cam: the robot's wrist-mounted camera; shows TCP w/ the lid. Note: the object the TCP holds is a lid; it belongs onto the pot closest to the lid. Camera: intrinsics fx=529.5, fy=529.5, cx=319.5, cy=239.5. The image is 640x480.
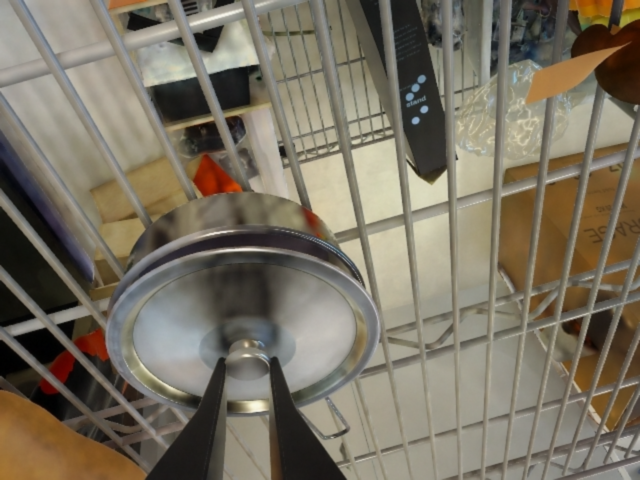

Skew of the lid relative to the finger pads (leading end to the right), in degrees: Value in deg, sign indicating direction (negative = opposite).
-2
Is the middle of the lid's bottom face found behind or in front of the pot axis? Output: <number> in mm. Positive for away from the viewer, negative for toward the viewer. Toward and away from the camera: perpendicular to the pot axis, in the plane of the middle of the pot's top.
-0.3
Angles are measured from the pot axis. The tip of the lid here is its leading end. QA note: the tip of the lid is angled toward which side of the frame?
Right
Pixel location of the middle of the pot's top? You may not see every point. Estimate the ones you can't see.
(243, 325)
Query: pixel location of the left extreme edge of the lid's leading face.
(130, 348)
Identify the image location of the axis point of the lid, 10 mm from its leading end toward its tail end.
(248, 361)
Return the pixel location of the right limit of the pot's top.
(368, 308)
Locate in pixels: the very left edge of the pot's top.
(108, 344)
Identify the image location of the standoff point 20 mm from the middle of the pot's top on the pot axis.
(248, 369)
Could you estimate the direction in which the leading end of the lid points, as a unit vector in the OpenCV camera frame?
[-0.11, -0.67, 0.74]
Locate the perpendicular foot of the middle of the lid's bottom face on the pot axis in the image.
(244, 340)
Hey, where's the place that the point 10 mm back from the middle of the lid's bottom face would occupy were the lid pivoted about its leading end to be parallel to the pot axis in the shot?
(250, 361)
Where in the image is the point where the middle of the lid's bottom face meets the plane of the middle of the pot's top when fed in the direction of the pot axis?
(246, 324)
